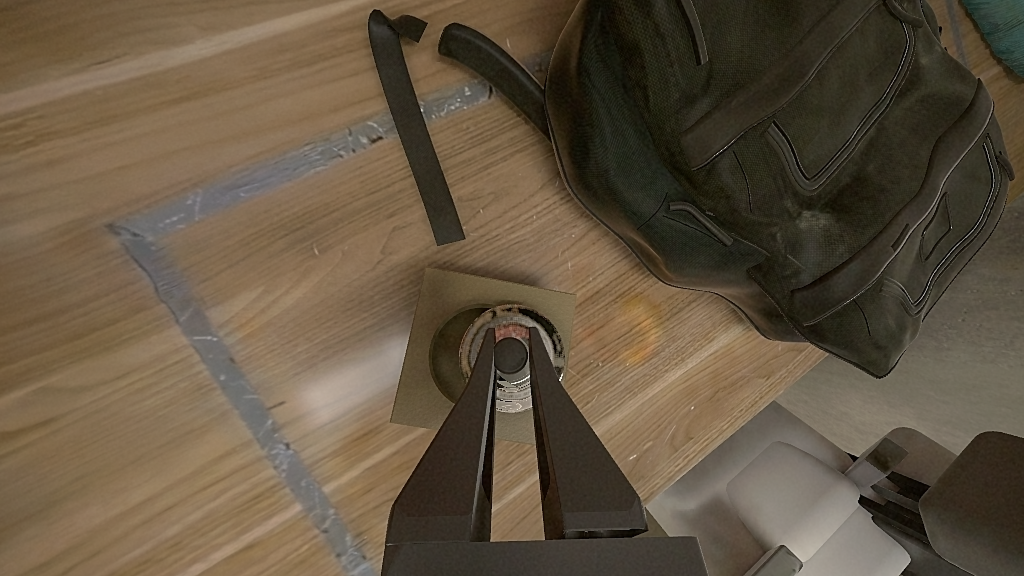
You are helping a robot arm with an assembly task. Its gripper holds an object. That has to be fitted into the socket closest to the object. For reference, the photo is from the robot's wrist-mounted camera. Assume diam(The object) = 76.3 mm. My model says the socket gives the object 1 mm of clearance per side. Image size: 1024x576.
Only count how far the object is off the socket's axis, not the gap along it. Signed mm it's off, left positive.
-21.2 mm

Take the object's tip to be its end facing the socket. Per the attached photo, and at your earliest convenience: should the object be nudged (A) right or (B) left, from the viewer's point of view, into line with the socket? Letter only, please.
B

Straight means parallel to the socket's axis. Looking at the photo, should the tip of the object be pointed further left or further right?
It should be pointed further left.

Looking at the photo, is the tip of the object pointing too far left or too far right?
It's pointing too far right.
